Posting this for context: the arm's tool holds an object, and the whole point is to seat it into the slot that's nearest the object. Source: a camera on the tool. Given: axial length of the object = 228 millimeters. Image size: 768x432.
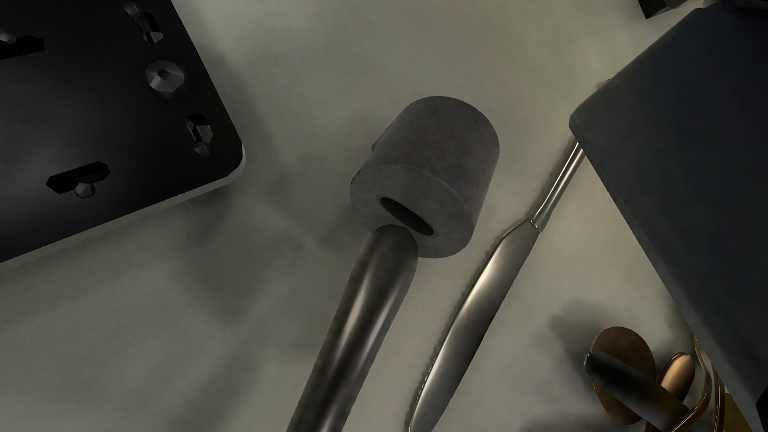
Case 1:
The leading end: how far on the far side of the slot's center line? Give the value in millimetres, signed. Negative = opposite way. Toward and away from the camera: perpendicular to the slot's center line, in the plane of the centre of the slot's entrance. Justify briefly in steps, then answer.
Leading end at (402, 229), slot at (406, 216)
Gap along the axis ≈ 3.1 mm
Pushed straight in, it lands at (406, 222)
Its miss has a component of 5.3 px away from the camera
Scale that way ≈ 2.01 px/mm
Offset = 5.3 / 2.01 = 2.6 mm
So: 2.6
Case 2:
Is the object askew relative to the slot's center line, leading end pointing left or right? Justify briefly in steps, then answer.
Leading end at (402, 229)
30 mm back along its center line: (363, 321)
If it were straight, that would be at (356, 317)
The difference has a component of 7.6 px right
At about 4.06 px/mm, that's 7.6 / 4.06 = 1.9 mm
Its rear end leans asin(1.9 / 30) = 4° that way, so its leading end points left
So: Left
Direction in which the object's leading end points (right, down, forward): [0.35, -0.73, 0.59]
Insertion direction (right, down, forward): [0.41, -0.70, 0.59]
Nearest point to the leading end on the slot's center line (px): (403, 224)
